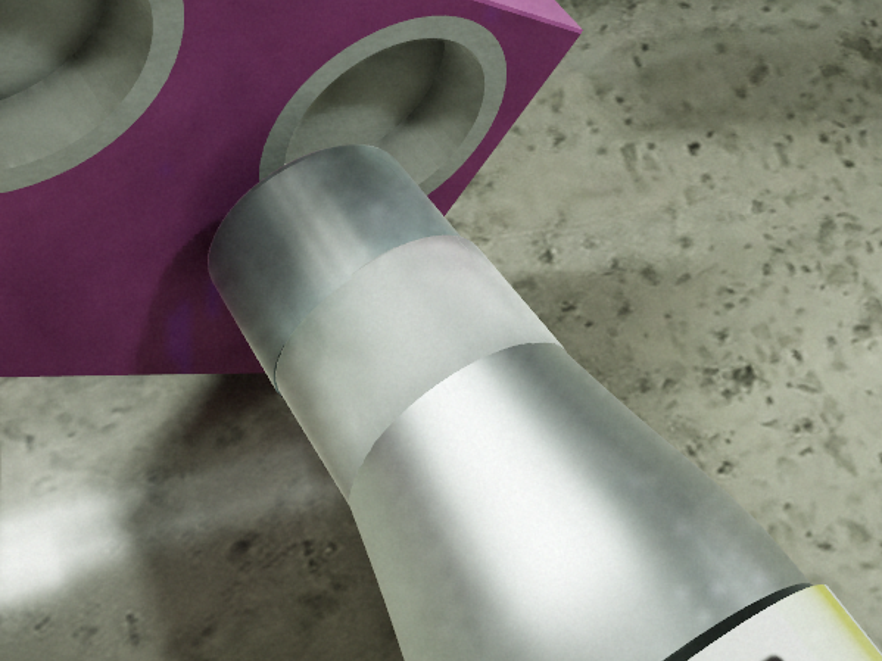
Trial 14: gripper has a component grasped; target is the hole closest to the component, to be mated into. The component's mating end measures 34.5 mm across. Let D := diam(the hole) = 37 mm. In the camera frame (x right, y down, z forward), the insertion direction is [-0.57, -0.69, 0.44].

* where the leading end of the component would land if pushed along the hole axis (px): [278, 183]
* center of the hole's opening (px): [388, 129]
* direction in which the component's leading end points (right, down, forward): [-0.58, -0.72, 0.39]

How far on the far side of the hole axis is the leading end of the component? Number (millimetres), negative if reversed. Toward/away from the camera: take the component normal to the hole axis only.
-5.9

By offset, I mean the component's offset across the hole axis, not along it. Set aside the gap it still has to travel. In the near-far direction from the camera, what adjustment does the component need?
Move it farther from the camera.

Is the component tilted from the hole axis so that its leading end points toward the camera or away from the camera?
toward

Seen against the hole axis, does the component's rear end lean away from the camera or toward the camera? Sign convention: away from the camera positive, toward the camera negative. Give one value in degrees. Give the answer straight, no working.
3.3
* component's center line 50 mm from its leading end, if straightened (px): [483, 464]
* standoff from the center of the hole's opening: 8.0 mm
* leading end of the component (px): [303, 218]
